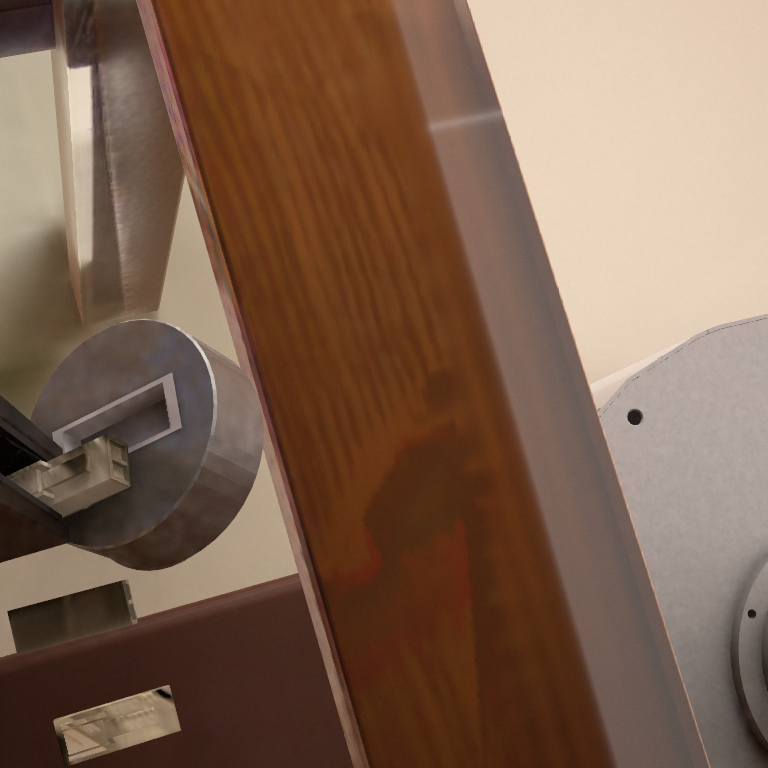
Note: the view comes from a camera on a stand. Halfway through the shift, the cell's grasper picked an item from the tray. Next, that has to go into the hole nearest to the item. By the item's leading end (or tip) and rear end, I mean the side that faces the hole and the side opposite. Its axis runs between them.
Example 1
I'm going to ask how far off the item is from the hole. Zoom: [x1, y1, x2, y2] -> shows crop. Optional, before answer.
[0, 320, 380, 700]
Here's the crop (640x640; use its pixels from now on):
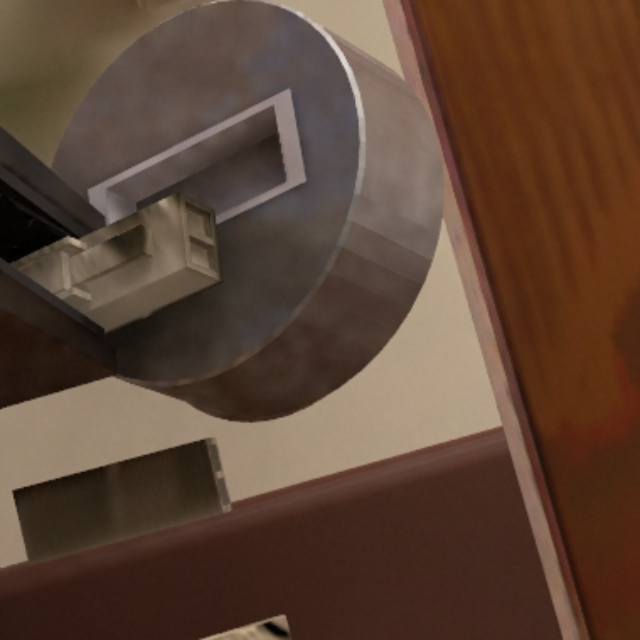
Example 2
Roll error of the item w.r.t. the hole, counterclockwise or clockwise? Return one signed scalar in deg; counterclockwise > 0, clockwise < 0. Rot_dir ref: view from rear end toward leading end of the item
-1.2
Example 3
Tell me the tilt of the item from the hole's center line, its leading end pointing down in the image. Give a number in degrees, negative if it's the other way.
0.5
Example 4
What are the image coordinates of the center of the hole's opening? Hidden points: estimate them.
(193, 185)
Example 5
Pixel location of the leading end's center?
(135, 283)
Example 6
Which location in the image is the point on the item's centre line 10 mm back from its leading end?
(84, 262)
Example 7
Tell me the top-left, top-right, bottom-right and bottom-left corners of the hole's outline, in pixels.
(105, 189), (273, 104), (287, 181), (114, 265)
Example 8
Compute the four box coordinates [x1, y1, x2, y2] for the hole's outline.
[105, 104, 287, 265]
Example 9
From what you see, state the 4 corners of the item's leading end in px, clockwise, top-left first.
(51, 284), (214, 209), (223, 282), (57, 356)
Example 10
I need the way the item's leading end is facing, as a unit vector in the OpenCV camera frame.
[0.46, 0.34, 0.82]
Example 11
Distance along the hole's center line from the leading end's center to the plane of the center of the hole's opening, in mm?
2.3 mm
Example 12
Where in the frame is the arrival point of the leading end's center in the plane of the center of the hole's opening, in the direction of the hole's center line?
(146, 287)
